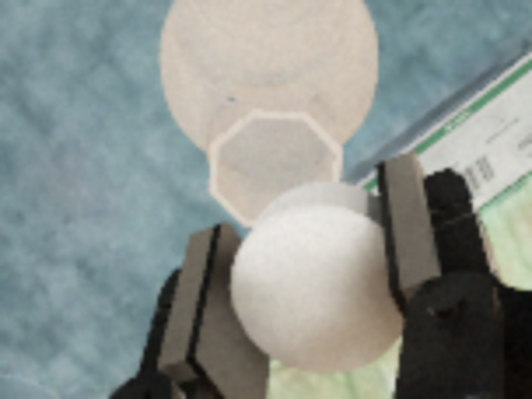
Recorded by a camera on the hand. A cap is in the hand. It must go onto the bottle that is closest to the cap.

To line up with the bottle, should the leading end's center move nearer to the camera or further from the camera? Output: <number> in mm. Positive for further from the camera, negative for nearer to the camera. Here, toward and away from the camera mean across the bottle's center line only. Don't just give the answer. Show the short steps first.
Leading end at (330, 263), bottle at (275, 171)
Gap along the axis ≈ 8.1 mm
Pushed straight on, it lands at (326, 240)
Its miss has a component of 73.7 px further from the camera
Scale that way ≈ 4.79 px/mm
Offset = 73.7 / 4.79 = 15.4 mm
So: -15.4
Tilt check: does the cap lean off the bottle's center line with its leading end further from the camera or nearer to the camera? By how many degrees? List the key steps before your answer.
Leading end at (330, 263)
10 mm back along its center line: (323, 285)
If it were straight, that would be at (335, 296)
The difference has a component of 10.3 px nearer to the camera
At about 4.86 px/mm, that's 10.3 / 4.86 = 2.1 mm
Its tail end leans asin(2.1 / 10) = 12° that way, so its leading end points further from the camera
So: 12° further
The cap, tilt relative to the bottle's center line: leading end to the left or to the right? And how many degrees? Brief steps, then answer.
Leading end at (330, 263)
10 mm back along its center line: (323, 285)
If it were straight, that would be at (335, 296)
The difference has a component of 10.8 px to the left
At about 5.97 px/mm, that's 10.8 / 5.97 = 1.8 mm
Its tail end leans asin(1.8 / 10) = 10° that way, so its leading end points to the right
So: 10° right
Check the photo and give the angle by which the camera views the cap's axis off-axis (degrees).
23
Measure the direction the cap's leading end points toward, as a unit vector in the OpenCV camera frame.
[0.22, -0.25, 0.94]
